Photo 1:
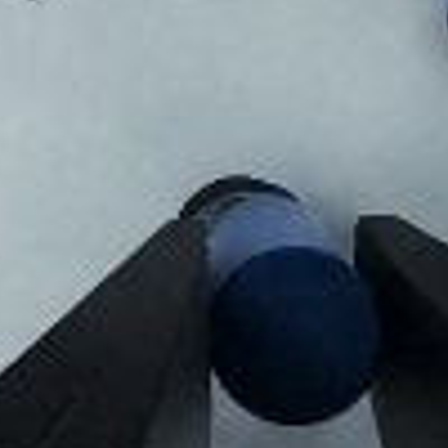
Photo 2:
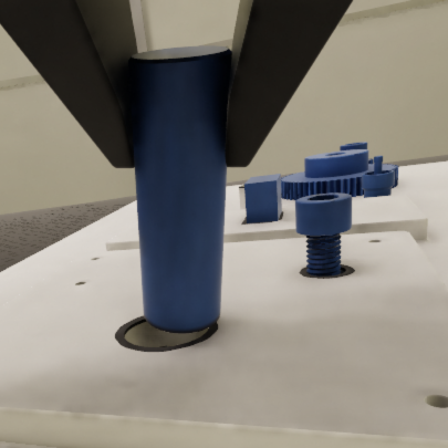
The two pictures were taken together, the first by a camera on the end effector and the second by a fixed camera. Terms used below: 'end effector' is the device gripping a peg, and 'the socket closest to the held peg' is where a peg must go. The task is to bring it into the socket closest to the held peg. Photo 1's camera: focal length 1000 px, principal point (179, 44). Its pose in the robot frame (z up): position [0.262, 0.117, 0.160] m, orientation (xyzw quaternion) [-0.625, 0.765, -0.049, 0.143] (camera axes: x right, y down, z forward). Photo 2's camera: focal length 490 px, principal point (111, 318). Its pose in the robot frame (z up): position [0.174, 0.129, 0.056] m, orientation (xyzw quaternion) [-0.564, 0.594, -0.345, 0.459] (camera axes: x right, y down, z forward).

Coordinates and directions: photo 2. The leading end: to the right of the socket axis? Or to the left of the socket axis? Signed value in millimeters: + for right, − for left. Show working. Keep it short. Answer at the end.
Leading end at (181, 313), socket at (165, 329)
Gap along the axis ≈ 3.3 mm
Pushed straight in, it lands at (183, 327)
Its miss has a component of 17.4 px right
Scale that way ≈ 4.72 px/mm
Offset = 17.4 / 4.72 = 3.7 mm
Answer: 3.7

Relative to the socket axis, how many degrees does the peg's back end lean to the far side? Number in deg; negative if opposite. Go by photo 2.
-13

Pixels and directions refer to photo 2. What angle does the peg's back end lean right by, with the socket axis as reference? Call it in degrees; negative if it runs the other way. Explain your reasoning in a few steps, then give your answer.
Leading end at (181, 313)
30 mm back along its center line: (180, 171)
If it were straight, that would be at (164, 165)
The difference has a component of 13.8 px right
At about 5.53 px/mm, that's 13.8 / 5.53 = 2.5 mm
Its back end leans asin(2.5 / 30) = 5° that way, so its leading end points left
Answer: 5
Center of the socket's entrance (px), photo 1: (243, 255)
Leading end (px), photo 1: (267, 251)
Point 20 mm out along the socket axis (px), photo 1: (227, 246)
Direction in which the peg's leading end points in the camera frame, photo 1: [0.04, 0.05, 1.00]
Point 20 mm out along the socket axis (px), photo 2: (154, 237)
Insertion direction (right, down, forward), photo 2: [0.16, 0.93, 0.34]
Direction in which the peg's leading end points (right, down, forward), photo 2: [0.09, 0.83, 0.55]
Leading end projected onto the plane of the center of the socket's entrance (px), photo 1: (269, 253)

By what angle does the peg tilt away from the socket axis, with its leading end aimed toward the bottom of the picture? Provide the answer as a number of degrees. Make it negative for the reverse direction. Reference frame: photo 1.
-12

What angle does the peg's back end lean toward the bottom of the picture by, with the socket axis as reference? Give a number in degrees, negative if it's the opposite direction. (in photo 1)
12
